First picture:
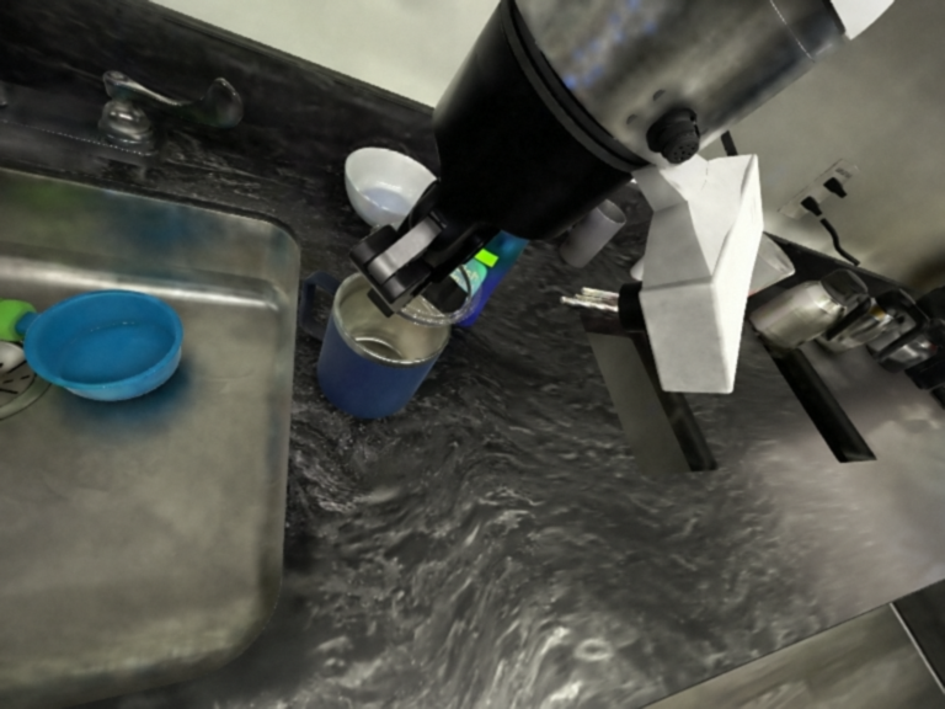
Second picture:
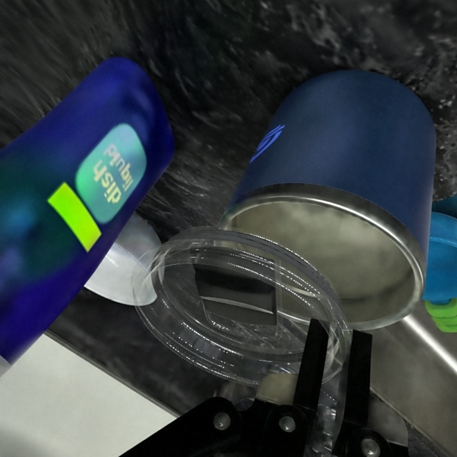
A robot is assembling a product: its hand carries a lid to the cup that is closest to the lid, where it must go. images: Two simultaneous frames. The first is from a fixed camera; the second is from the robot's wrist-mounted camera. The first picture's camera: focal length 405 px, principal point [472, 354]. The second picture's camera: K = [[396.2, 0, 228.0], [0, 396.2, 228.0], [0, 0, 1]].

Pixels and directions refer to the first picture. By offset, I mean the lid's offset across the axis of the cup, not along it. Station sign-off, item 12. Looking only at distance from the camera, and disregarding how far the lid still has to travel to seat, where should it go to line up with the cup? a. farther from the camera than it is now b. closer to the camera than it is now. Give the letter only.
b

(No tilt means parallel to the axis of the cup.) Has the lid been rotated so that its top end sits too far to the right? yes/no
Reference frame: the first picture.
yes

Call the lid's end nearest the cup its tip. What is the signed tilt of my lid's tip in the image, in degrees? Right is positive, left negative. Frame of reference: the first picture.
-4°

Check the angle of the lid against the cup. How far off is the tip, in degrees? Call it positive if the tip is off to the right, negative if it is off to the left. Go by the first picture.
-4°

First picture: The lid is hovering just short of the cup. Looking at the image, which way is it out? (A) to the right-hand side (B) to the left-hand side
A

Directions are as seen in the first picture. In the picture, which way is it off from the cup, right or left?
right

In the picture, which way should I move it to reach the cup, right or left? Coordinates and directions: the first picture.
left

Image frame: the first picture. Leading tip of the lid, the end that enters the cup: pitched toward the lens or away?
Away
